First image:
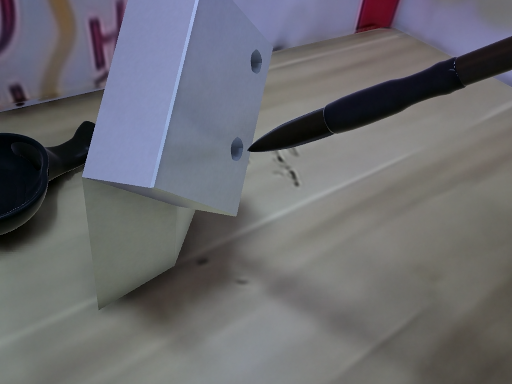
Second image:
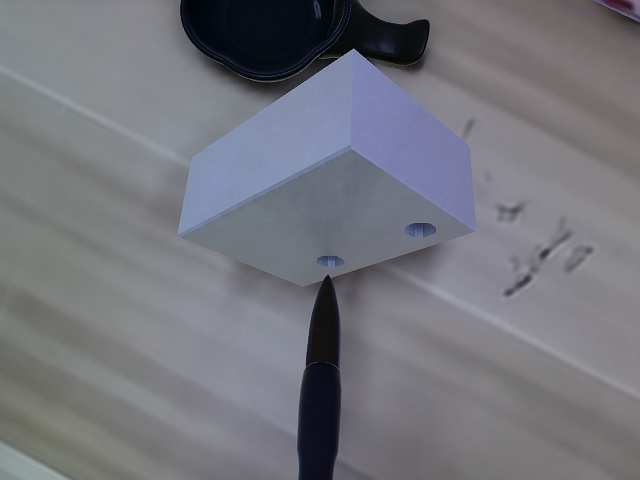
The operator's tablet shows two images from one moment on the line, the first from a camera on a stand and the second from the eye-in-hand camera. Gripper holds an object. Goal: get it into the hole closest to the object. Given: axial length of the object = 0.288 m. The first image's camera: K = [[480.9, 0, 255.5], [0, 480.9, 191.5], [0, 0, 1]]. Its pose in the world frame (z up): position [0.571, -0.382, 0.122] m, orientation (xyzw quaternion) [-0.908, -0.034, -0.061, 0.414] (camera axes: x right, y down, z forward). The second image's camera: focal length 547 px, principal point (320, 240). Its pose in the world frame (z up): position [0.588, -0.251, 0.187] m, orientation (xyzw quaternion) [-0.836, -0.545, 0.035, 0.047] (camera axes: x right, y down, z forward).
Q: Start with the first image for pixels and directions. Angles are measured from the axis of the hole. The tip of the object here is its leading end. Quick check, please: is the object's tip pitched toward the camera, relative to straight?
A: No

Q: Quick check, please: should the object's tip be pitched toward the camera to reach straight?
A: Yes

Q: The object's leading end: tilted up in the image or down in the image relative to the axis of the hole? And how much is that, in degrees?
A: 20 deg down

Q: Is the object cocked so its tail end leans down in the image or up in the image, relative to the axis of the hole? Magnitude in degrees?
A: 20 deg up

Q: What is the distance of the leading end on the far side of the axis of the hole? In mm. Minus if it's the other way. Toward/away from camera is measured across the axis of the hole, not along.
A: -0.5

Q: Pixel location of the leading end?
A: (247, 150)

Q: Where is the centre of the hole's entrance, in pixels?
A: (236, 149)

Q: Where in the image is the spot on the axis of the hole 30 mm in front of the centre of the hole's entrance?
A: (315, 157)

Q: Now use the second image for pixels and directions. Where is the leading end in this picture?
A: (328, 275)

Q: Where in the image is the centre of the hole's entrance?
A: (330, 261)

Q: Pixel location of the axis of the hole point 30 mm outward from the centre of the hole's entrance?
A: (325, 358)

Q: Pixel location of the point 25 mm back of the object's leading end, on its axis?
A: (324, 340)

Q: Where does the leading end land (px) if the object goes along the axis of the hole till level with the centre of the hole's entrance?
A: (328, 260)

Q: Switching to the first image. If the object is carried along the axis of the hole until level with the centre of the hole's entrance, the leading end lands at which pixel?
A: (236, 149)
